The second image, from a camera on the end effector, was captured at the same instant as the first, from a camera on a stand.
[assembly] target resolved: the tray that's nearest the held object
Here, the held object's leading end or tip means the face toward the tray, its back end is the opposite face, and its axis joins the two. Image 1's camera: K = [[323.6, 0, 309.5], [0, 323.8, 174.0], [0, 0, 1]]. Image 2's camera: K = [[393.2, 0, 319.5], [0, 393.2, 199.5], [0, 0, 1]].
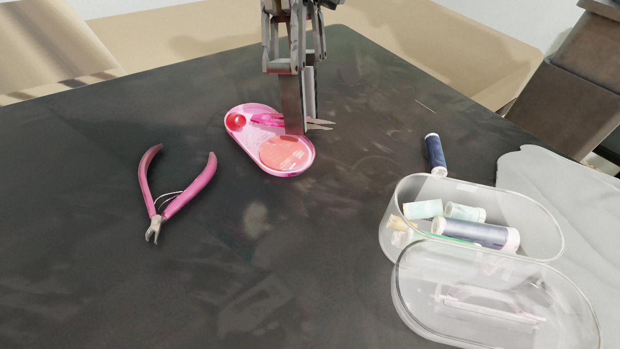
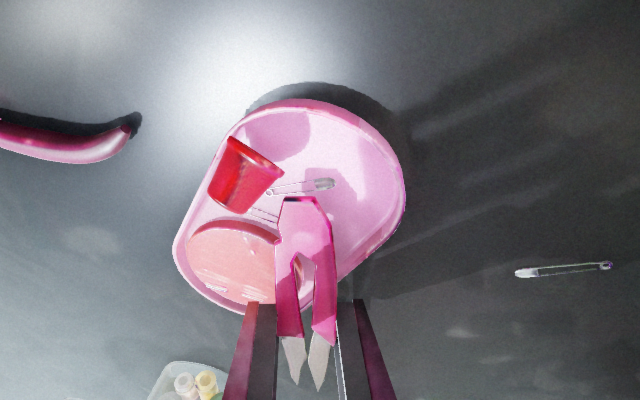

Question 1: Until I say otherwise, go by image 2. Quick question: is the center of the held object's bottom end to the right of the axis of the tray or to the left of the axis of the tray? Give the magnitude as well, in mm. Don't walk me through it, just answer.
22.0 mm right
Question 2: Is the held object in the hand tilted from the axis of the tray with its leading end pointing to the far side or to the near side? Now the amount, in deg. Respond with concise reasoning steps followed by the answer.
If it were straight, the held object would be seen about 57° from end-on
It's seen about 45° from end-on
Its back end leans 57 - 45 = 12° to the near side, so its leading end points to the far side
So: 12° to the far side
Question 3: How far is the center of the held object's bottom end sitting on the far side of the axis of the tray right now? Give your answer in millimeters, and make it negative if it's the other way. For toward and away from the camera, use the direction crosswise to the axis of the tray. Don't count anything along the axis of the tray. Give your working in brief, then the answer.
Image 2: leading end at (307, 304), tray at (270, 240)
Image 1: leading end at (291, 122), tray at (268, 134)
Let g be the gap along the axis, d the offset away from image 2's camera, and s the offset to the right in image 2
s ≈ 22.0 mm
In image 2 it looks 16.7 mm out along the axis: 0.78 g + 0.63 d - 0.06 s = 16.7
In image 1 it looks 14.1 mm out along the axis: 0.75 g - 0.42 d + 0.51 s = 14.1
Solving: g = 11.7 mm, d = 14.1 mm
So: +14.1
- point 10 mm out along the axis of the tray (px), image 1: (268, 127)
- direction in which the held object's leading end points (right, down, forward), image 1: [0.08, 0.75, 0.66]
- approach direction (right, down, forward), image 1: [-0.11, 0.67, 0.74]
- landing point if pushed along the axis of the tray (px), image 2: (314, 280)
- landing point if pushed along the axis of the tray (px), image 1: (291, 130)
